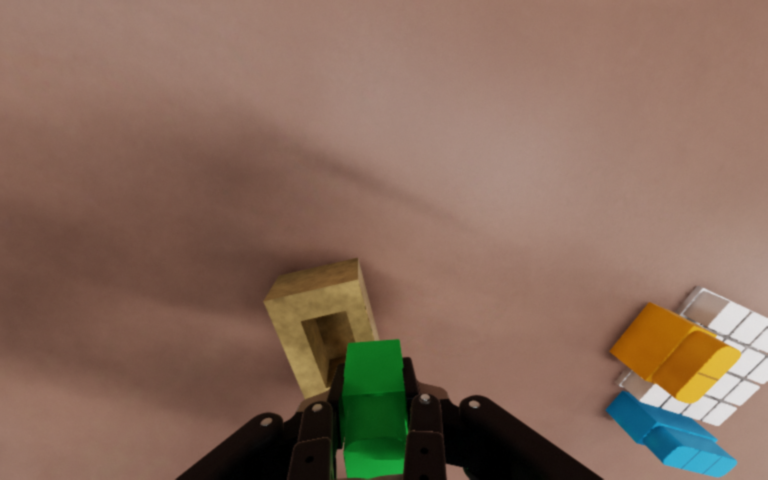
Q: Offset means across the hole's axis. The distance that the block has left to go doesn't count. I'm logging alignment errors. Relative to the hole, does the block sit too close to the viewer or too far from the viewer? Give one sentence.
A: It sits too close to the viewer.

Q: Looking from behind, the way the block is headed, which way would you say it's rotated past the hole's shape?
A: Clockwise.

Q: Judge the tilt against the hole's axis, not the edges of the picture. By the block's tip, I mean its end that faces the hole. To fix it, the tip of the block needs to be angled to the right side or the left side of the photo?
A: It needs to be angled to the left side.

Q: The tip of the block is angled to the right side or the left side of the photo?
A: It is angled to the right side.

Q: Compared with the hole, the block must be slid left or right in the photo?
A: Left

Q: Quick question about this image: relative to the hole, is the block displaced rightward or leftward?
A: It's displaced rightward.

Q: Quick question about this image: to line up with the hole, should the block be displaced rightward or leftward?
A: It should be displaced leftward.
